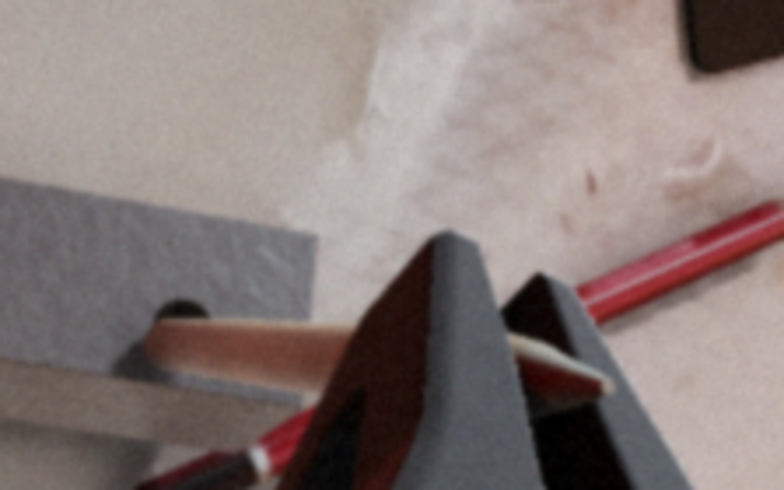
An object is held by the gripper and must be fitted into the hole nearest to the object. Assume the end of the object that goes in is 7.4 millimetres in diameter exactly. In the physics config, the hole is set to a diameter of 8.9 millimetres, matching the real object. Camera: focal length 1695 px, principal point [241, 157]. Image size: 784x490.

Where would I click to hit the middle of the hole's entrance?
[183, 329]
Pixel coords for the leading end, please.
[167, 344]
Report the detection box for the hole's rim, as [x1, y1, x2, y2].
[152, 299, 213, 359]
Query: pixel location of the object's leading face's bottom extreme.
[165, 370]
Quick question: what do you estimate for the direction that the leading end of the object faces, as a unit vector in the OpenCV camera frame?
[-0.26, 0.08, 0.96]
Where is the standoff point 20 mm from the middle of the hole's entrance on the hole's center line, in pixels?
[216, 293]
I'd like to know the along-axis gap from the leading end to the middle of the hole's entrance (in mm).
1 mm
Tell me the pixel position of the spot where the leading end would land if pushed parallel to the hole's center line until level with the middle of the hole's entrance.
[165, 346]
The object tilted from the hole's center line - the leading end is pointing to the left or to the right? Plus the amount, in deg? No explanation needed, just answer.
left, 1°
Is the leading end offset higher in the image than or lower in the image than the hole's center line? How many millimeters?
lower, 3 mm
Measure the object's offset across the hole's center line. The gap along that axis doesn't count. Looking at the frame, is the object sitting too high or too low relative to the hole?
Too low
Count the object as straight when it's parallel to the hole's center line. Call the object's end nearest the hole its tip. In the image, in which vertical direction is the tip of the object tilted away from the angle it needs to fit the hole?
Up
